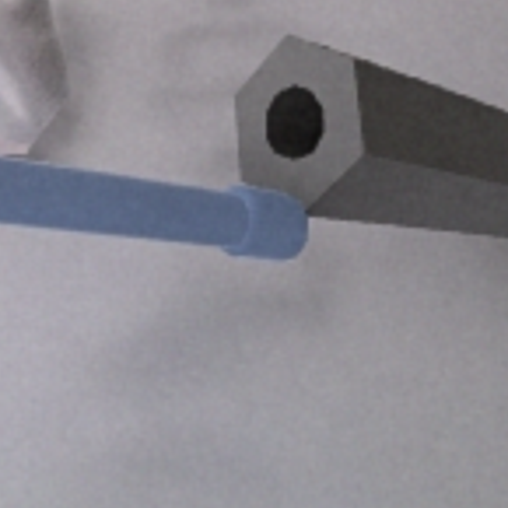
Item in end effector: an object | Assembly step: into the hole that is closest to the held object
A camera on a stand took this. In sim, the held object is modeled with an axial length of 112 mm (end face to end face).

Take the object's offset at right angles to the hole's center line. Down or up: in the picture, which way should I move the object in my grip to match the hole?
up
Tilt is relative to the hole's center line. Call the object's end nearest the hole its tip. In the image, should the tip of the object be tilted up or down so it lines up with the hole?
up
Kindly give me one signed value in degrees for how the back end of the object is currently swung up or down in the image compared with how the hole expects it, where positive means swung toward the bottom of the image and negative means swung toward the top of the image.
-3°
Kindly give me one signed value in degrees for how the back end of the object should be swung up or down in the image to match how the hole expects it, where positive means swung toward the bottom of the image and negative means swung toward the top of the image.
+3°
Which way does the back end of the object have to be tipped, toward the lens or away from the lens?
Toward the lens
